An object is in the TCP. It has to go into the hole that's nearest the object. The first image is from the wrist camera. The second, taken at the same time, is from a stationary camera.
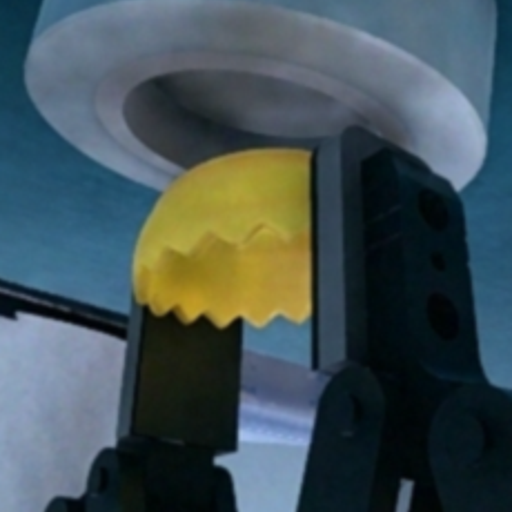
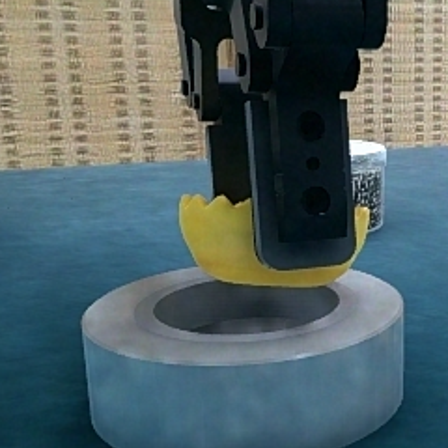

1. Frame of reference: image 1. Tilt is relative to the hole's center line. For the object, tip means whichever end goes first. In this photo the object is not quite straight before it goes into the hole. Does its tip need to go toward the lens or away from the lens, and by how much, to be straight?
Toward the lens, 5°

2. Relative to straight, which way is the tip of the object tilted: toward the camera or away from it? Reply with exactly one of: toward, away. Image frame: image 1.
away

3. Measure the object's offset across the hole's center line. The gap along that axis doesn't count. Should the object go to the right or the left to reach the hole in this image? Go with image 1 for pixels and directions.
The left

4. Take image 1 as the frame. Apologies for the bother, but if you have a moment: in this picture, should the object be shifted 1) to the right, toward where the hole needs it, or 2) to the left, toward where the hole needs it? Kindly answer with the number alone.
2

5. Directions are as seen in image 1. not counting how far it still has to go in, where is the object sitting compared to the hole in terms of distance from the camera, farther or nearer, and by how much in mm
farther, 6 mm

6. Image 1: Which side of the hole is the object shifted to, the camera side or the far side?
The far side, 6 mm.

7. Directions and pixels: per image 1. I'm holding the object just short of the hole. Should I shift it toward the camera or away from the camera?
I should shift it toward the camera.

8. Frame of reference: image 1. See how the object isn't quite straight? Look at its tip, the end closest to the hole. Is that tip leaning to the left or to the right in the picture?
Left

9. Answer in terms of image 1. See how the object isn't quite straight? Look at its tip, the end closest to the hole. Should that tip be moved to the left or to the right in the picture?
Right

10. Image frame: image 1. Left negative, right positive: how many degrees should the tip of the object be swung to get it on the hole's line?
14°
